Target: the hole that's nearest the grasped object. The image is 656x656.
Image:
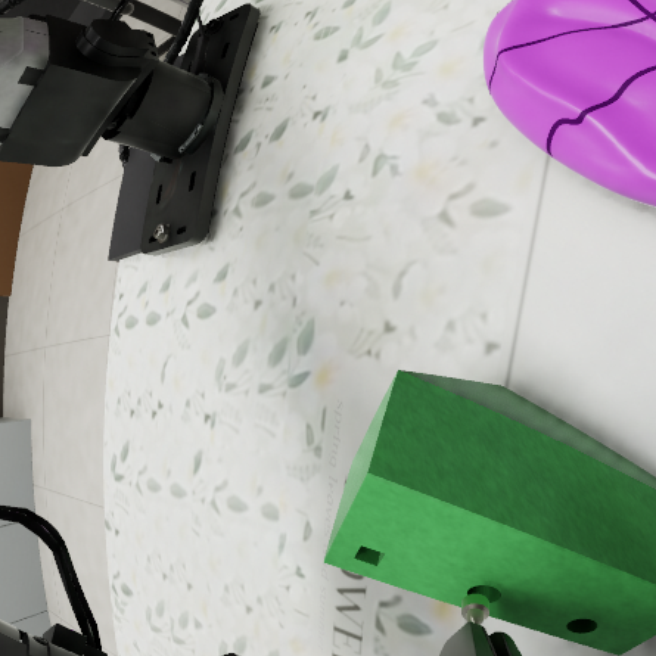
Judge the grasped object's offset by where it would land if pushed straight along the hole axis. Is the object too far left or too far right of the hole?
left
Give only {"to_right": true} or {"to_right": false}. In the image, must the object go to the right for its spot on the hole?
{"to_right": true}
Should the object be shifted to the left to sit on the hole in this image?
No
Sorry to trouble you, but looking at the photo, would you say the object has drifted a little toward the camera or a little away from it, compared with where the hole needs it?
toward
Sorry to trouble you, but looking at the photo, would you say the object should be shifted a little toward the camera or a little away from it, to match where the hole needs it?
away
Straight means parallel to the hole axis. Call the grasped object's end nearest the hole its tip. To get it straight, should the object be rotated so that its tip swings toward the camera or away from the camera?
Toward the camera
